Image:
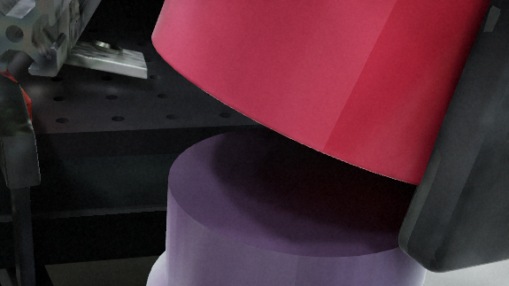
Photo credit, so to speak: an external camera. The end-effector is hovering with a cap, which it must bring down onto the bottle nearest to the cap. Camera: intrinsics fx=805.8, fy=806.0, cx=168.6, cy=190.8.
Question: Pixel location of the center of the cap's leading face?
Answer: (312, 103)
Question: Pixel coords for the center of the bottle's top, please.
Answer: (302, 182)
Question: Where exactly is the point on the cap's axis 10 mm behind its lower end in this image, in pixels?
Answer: (341, 41)
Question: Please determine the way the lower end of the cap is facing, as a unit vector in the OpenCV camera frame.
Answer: [-0.36, 0.86, 0.36]
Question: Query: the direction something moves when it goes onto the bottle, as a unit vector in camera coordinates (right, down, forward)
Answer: [-0.03, 0.87, 0.50]
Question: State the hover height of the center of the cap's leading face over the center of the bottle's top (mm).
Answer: 12.9
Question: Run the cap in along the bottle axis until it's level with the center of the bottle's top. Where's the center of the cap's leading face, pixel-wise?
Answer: (302, 178)
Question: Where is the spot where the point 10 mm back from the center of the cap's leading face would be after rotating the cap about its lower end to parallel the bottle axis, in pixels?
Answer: (320, 39)
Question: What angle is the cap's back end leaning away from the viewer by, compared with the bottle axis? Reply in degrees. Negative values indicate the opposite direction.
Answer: 11
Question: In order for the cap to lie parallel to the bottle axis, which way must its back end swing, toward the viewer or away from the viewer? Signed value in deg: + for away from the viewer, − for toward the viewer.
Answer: -11
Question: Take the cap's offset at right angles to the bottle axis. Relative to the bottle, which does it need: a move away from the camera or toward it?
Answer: toward
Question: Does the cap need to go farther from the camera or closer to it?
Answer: Closer to the camera, by 1.1 mm.
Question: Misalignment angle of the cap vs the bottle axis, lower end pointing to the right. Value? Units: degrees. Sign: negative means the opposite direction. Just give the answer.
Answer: -18
